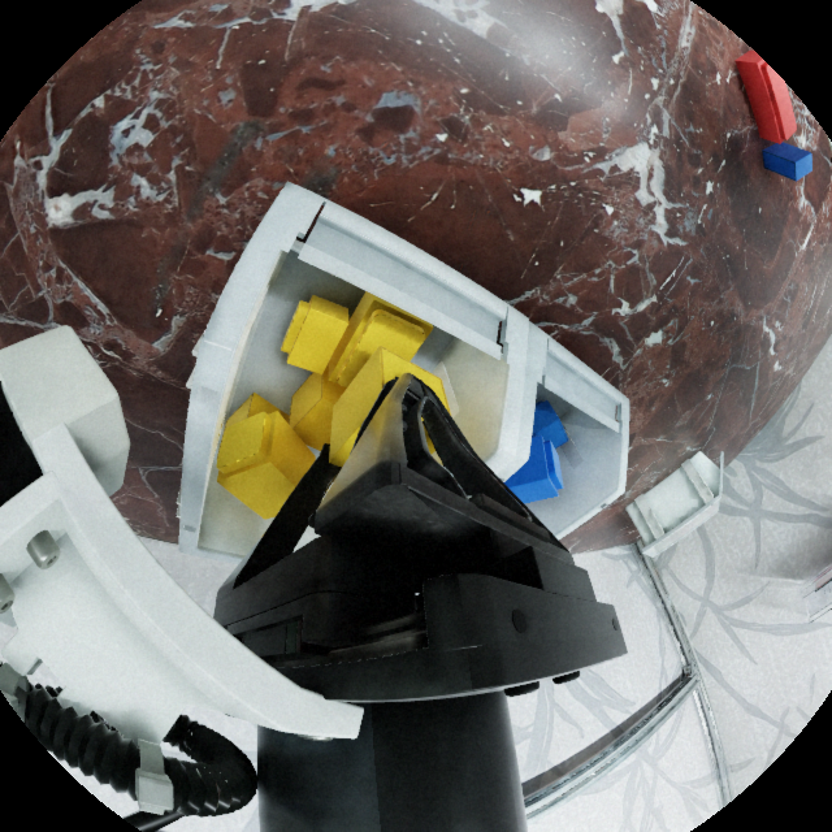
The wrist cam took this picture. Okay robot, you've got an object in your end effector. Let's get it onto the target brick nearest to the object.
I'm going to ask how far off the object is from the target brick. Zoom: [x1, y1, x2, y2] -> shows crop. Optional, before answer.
[300, 260, 470, 430]
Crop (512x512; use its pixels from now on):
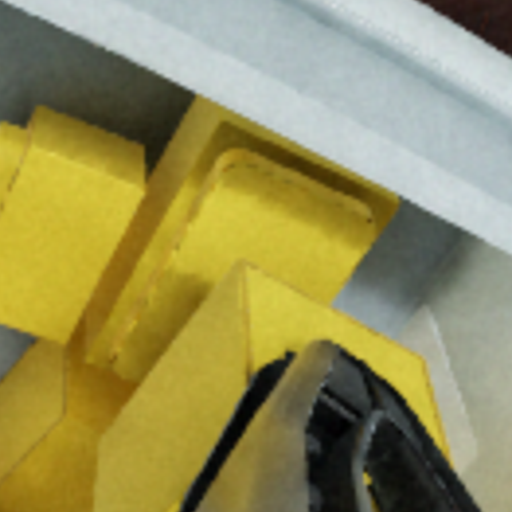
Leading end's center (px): (257, 399)
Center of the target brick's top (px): (240, 300)
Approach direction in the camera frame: [-0.18, -0.69, 0.70]
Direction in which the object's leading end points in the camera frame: [-0.11, -0.70, 0.71]
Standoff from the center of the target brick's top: 17.1 mm
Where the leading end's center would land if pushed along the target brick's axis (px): (244, 330)
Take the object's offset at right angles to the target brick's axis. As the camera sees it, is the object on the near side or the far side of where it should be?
the far side
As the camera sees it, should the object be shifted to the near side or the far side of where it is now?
the near side
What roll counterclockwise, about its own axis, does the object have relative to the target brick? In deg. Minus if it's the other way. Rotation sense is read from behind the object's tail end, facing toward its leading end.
-5
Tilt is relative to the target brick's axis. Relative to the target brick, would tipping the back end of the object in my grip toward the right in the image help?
Yes
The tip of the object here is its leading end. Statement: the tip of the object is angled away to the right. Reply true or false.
true
